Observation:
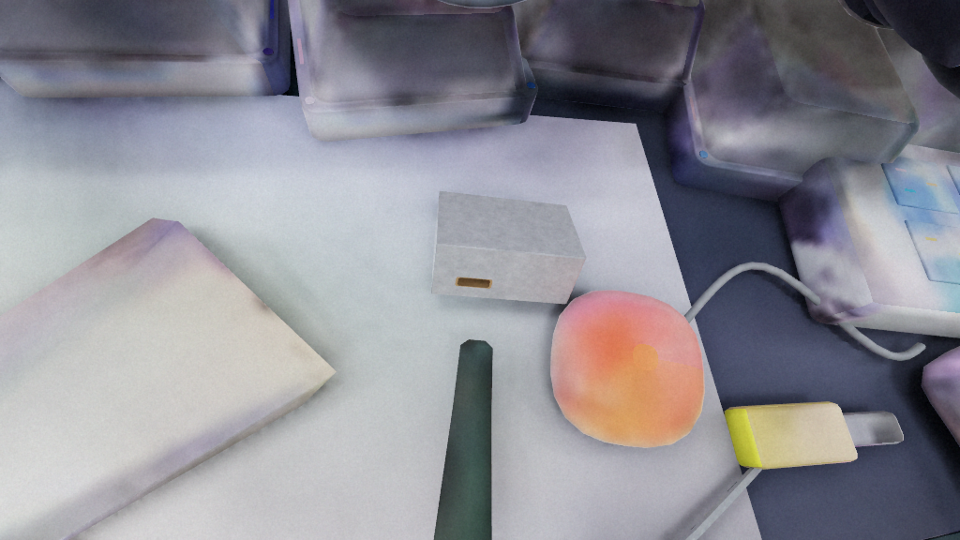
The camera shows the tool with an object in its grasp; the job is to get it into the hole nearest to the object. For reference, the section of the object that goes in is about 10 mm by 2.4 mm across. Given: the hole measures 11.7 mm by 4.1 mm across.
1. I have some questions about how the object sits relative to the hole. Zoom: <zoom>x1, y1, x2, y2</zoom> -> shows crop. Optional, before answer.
<zoom>370, 230, 610, 470</zoom>
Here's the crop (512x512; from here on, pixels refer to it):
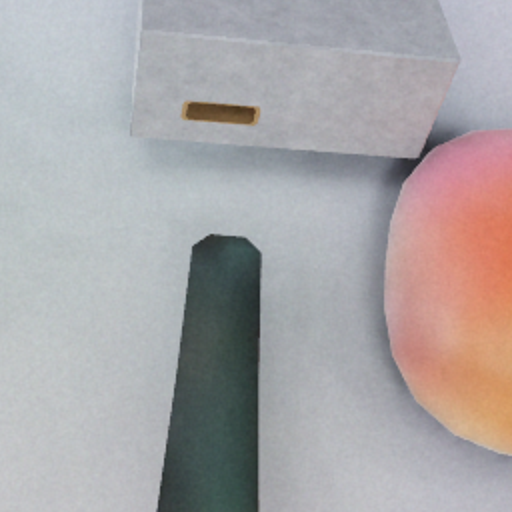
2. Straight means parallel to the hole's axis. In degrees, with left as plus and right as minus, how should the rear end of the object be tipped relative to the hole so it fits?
-5°
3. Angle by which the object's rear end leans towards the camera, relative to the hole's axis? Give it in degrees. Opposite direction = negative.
11
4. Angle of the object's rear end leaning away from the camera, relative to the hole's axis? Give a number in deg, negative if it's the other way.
-11
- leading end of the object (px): x=227, y=240
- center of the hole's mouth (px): x=220, y=113
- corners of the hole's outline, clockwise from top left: x=188, y=101, x=256, y=107, x=252, y=124, x=185, y=119
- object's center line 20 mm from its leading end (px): x=219, y=346
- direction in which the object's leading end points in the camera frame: [0.04, -0.51, 0.86]
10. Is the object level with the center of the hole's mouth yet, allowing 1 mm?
no
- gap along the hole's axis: 27.4 mm
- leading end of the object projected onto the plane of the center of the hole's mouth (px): x=220, y=112
